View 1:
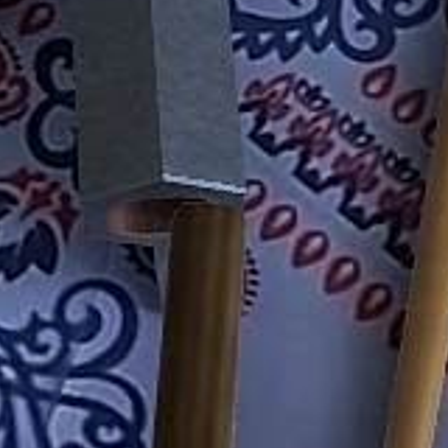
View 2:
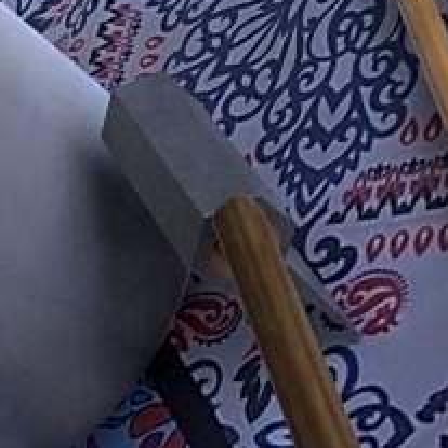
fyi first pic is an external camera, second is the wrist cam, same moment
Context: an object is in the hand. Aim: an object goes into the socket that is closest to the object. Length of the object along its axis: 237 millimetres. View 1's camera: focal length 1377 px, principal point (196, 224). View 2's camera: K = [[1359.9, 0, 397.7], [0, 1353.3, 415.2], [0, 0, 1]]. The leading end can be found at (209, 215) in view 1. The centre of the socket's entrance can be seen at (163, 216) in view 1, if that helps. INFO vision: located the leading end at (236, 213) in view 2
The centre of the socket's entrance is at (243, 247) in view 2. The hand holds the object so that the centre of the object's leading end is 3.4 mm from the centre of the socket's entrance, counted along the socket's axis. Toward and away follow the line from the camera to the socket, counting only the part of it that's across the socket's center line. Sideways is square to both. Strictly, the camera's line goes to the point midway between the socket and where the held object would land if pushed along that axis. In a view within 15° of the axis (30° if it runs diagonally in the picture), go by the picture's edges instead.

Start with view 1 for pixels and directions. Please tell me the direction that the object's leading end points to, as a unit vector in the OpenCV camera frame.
[0.07, -0.90, 0.43]
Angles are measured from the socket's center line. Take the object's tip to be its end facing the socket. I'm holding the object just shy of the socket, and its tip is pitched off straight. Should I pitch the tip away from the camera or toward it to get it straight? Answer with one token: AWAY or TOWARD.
TOWARD
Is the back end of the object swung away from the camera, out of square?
No
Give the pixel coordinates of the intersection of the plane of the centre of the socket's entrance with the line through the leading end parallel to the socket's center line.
(206, 182)
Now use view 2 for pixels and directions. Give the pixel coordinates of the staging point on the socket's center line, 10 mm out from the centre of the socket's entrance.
(268, 281)
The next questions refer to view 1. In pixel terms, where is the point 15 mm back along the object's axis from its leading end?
(198, 363)
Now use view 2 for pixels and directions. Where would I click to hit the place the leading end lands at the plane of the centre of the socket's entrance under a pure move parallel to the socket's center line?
(228, 202)
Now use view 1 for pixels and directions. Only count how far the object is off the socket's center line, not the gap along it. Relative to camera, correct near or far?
Far
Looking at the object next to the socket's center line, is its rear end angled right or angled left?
Left
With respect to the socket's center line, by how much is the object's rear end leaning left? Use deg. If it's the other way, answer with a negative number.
8
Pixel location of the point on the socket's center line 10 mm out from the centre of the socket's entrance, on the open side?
(170, 309)
